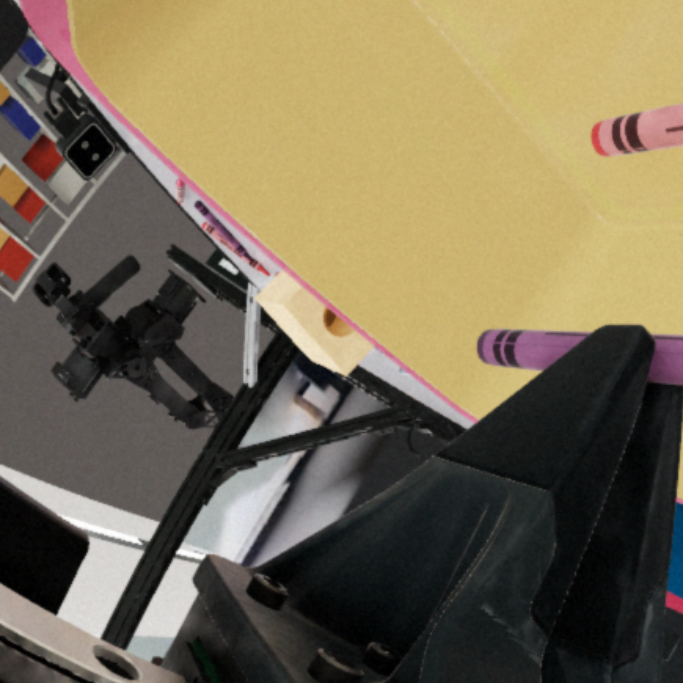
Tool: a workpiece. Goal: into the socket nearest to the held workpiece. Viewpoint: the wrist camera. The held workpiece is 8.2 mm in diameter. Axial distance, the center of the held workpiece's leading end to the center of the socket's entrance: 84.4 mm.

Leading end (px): (489, 346)
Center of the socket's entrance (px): (341, 317)
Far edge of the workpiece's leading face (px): (503, 349)
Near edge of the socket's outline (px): (323, 312)
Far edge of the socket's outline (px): (359, 321)
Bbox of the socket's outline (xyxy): [323, 297, 359, 336]
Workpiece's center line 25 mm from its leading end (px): (566, 352)
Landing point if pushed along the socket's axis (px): (347, 315)

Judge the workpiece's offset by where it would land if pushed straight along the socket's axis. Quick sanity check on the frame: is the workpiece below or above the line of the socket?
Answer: Above

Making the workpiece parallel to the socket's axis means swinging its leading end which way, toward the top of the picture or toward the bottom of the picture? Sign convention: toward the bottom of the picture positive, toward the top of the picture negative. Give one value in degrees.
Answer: -5

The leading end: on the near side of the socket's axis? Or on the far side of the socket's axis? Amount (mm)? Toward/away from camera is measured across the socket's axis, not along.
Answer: 2.0 mm to the far side

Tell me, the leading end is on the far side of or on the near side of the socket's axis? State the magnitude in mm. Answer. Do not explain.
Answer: 2.0 mm to the far side
